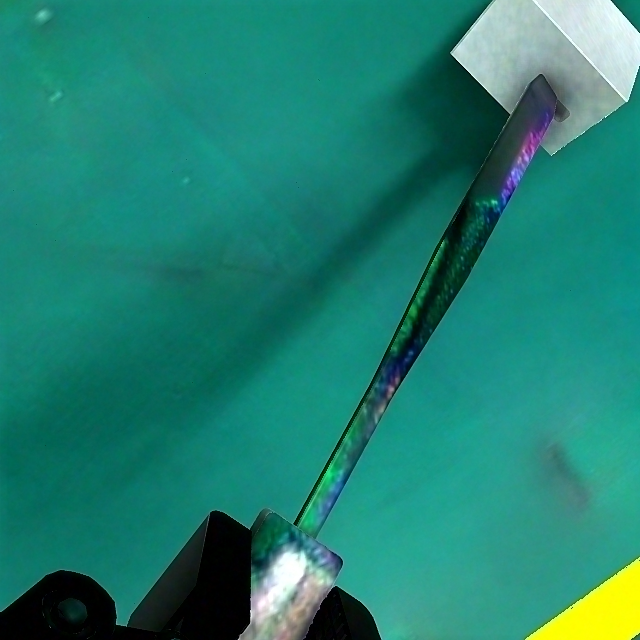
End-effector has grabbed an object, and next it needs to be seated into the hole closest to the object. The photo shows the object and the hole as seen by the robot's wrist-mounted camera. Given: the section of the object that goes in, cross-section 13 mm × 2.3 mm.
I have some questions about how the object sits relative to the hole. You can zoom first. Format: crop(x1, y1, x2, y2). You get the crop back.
crop(440, 20, 640, 220)
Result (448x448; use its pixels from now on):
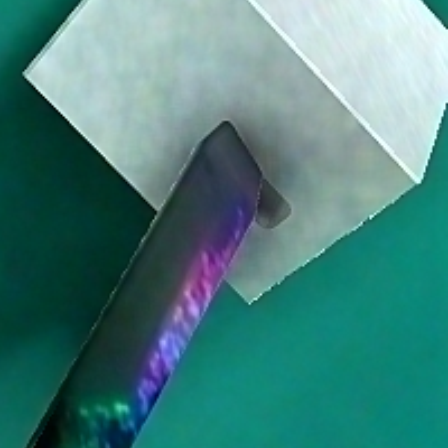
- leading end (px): (241, 151)
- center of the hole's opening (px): (245, 184)
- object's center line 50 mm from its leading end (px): (118, 375)
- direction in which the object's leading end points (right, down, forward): [0.51, -0.75, 0.42]
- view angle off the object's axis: 28°
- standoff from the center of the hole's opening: 1.1 mm
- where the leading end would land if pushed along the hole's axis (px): (242, 148)
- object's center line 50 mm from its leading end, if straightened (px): (133, 354)
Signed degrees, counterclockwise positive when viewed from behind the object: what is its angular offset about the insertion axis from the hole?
-11
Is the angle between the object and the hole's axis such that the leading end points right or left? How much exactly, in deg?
0°
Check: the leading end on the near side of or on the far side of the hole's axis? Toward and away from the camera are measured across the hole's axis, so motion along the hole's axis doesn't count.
near side
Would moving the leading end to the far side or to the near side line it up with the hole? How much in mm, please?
far side, 4.3 mm
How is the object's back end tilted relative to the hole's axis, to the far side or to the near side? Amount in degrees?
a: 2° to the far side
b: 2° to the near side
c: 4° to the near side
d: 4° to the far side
d
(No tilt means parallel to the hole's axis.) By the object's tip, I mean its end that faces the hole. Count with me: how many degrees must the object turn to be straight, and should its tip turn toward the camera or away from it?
4 degrees, away from the camera.
